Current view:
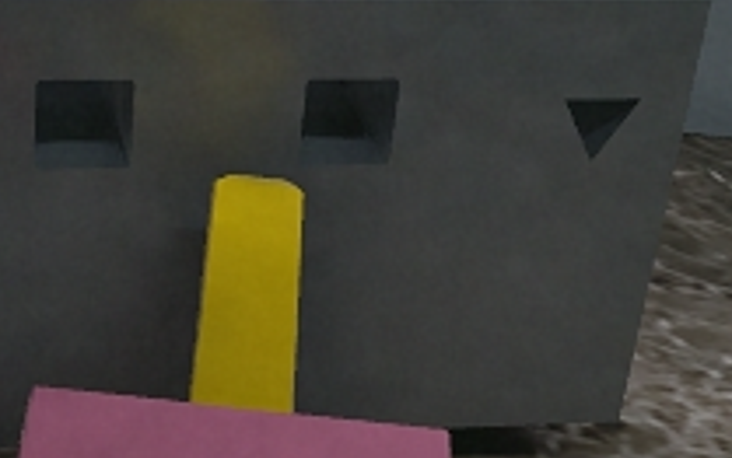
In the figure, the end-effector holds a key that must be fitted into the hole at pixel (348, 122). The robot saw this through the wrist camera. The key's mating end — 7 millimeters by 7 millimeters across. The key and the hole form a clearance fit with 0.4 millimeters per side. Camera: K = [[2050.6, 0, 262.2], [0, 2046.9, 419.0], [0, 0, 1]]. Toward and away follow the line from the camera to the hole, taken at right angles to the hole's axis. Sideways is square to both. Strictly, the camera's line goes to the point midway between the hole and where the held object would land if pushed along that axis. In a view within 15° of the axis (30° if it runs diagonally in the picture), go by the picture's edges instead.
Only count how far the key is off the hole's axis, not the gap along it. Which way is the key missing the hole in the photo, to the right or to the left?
It's missing it to the left.
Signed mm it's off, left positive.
9.5 mm
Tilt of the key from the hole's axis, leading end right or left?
right
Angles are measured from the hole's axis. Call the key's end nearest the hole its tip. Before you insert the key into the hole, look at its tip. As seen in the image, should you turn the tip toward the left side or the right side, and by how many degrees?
The left side, 14 degrees
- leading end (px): (255, 200)
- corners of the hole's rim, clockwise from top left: (306, 78), (400, 78), (389, 165), (297, 166)
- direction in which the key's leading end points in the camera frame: [0.04, -0.63, 0.78]
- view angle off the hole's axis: 30°
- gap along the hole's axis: 5.9 mm
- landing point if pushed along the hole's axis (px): (241, 167)
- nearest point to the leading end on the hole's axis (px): (366, 155)
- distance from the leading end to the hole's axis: 9.5 mm
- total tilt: 15°
